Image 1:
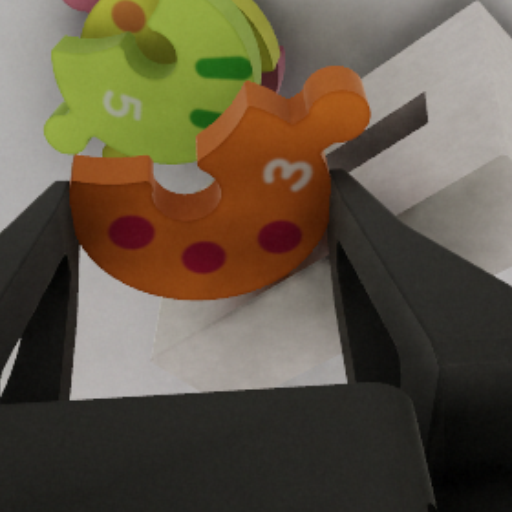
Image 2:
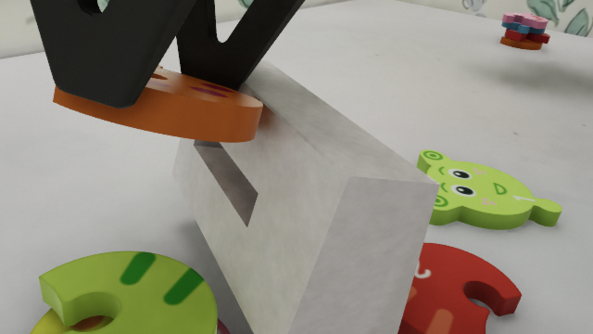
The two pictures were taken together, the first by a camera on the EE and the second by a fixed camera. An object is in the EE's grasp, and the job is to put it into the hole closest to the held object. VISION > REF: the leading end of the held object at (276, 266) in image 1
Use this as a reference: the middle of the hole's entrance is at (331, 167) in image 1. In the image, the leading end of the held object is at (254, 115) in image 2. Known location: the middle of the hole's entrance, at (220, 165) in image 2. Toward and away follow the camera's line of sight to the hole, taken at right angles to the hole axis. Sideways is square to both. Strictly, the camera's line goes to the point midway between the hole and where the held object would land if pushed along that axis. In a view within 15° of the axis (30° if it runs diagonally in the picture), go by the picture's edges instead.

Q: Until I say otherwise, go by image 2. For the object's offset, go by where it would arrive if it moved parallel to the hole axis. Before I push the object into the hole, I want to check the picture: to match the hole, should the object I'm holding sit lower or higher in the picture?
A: lower

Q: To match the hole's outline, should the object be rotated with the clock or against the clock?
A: with

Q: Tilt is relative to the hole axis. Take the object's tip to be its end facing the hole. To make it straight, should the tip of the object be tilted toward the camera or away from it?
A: The tip should be tilted 7° away from the camera.

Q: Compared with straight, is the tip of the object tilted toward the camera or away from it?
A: The tip is tilted 7° toward the camera.

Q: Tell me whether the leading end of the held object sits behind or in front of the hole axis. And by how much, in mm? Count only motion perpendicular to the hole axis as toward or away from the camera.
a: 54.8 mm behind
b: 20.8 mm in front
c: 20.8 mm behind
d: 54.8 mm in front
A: b

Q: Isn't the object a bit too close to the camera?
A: Yes

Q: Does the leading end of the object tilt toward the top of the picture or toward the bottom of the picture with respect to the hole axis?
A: down

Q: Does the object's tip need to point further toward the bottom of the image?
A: No
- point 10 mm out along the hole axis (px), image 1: (300, 140)
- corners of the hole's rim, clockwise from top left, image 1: (249, 204), (425, 91), (428, 122), (246, 236)
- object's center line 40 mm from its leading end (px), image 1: (148, 144)
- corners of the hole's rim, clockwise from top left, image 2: (200, 117), (258, 193), (247, 228), (193, 145)
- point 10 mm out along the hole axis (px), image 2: (188, 162)
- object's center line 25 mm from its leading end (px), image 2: (154, 93)
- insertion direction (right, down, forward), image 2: [0.84, 0.08, 0.53]
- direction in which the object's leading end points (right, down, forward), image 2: [0.89, 0.16, 0.43]
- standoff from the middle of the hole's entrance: 1.3 mm
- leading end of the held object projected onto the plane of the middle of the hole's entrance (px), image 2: (259, 116)
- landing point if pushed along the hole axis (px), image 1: (280, 269)

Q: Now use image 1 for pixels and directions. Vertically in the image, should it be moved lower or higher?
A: Higher

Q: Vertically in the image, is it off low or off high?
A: Low

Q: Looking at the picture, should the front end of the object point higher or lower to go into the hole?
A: higher
